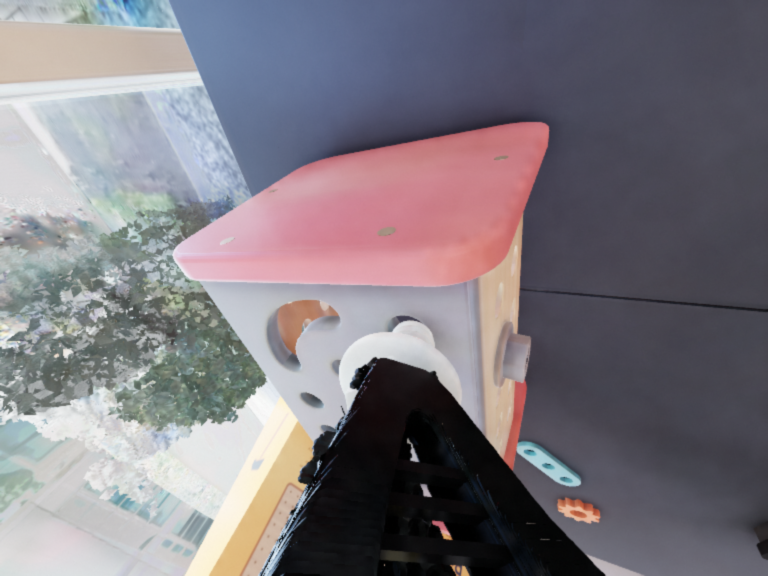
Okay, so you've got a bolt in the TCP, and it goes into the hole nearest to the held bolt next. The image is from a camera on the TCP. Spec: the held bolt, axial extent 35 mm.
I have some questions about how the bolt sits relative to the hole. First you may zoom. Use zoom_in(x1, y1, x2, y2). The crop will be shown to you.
zoom_in(370, 280, 470, 380)
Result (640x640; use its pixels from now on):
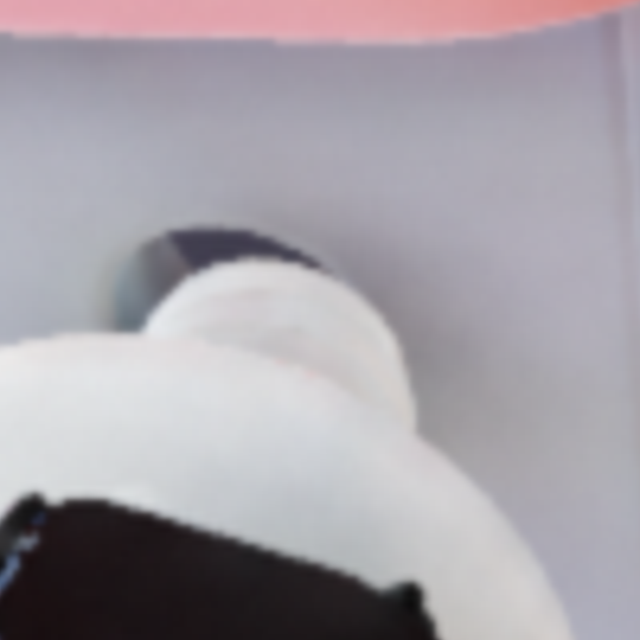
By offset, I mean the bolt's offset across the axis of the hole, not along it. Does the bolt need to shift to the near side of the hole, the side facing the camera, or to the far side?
far
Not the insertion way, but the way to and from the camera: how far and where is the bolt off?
3.1 mm too close to the camera
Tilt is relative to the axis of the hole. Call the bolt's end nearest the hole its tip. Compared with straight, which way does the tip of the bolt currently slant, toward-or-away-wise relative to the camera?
Away from the camera
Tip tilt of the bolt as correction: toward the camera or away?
As correction, the tip should be tilted 14.0° toward the camera.
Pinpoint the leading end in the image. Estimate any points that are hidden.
[282, 356]
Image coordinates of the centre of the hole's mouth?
[241, 334]
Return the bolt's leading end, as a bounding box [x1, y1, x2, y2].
[160, 247, 408, 460]
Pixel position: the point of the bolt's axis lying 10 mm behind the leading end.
[243, 468]
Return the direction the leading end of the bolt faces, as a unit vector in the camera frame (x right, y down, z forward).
[0.28, -0.41, 0.87]
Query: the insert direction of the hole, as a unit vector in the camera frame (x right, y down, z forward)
[0.35, -0.60, 0.72]
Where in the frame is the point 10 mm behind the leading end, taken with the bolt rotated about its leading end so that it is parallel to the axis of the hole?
[227, 498]
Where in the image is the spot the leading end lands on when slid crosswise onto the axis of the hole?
[225, 372]
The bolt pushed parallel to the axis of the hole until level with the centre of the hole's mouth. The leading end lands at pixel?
[297, 317]
